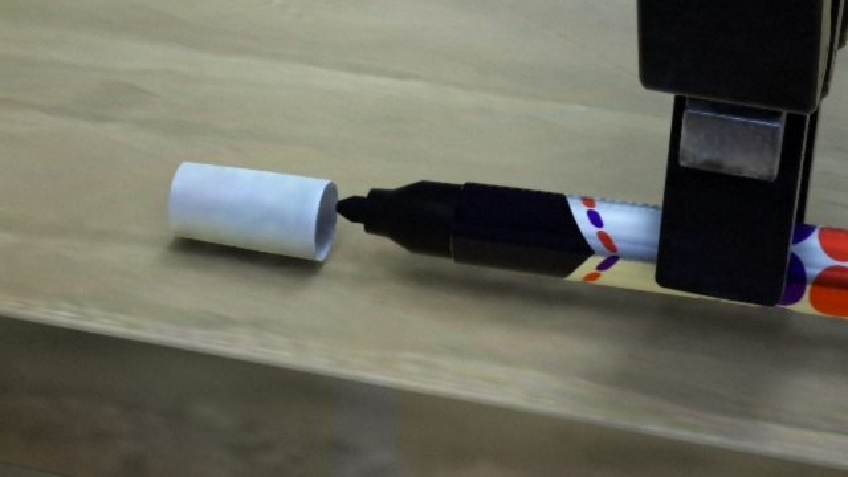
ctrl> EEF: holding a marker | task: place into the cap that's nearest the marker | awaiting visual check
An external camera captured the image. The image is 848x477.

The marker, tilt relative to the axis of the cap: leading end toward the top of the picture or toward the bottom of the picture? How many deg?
down, 1°
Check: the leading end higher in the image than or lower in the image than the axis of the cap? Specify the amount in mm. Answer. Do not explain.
higher, 2.8 mm
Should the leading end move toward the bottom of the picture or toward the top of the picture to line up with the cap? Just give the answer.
down
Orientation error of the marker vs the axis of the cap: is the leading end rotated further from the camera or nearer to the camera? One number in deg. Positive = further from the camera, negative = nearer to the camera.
1
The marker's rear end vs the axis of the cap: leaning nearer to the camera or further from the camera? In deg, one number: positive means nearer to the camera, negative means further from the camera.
1
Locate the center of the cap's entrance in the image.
[326, 220]
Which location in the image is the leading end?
[335, 206]
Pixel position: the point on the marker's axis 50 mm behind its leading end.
[611, 243]
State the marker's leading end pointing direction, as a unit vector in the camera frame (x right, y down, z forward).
[-0.96, -0.13, 0.23]
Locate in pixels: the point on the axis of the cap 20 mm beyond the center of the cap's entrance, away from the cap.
[435, 237]
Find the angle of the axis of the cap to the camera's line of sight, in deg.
75°
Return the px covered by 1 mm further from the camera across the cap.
1.4
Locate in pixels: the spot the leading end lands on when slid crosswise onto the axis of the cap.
[331, 221]
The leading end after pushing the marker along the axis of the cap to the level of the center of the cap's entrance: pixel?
[330, 205]
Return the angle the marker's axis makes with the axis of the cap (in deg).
2°
